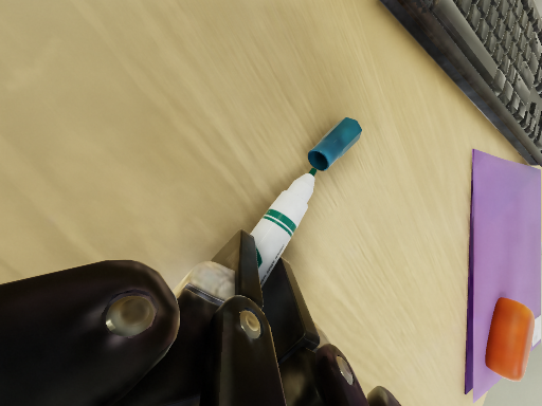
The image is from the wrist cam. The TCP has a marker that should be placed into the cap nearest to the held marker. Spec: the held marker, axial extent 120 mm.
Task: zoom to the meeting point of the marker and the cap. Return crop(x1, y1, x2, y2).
crop(250, 130, 360, 240)
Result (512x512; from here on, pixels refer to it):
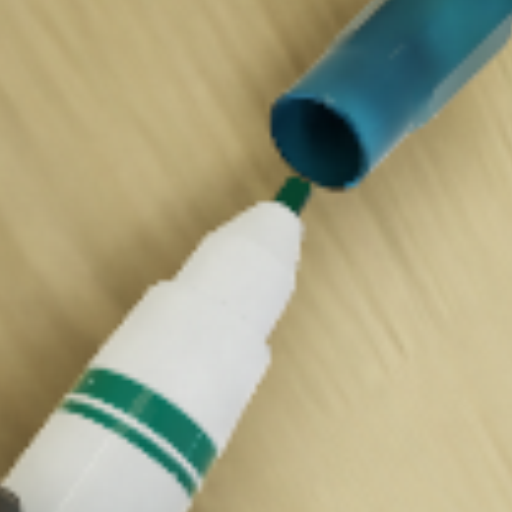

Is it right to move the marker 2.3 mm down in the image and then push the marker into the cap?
No. That move goes the wrong way. Tilt the marker's back end 10° up in the image, pivoting on its leading end. Move the marker 2.3 mm up in the image. Then push it straight in.
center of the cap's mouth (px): (316, 143)
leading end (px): (305, 180)
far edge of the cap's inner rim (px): (293, 167)
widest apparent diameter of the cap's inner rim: 105 px
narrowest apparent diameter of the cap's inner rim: 69 px
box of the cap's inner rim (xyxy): [273, 97, 362, 186]
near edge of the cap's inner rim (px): (341, 117)
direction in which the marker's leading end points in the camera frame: [0.55, -0.77, 0.33]
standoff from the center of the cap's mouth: 3.6 mm
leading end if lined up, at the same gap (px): (298, 161)
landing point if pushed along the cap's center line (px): (323, 162)
